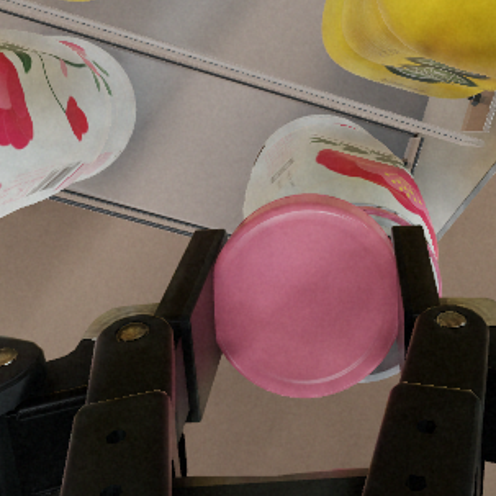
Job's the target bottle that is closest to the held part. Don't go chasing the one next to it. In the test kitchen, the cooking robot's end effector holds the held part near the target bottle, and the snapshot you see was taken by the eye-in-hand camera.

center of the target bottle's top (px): (364, 307)
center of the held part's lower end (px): (309, 286)
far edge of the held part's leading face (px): (331, 376)
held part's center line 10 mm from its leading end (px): (306, 299)
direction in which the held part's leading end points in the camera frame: [-0.03, -0.01, 1.00]
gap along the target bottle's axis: 3.8 mm
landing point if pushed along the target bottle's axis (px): (308, 281)
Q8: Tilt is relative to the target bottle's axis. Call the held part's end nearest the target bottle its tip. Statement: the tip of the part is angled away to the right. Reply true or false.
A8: true
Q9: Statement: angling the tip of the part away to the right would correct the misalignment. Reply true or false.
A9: false
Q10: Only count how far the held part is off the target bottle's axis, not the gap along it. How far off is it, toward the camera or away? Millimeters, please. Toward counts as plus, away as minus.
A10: +9.1 mm
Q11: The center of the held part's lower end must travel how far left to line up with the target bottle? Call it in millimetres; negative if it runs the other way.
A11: -10.6
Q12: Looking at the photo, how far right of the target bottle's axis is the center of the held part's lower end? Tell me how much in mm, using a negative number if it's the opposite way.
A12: -10.6
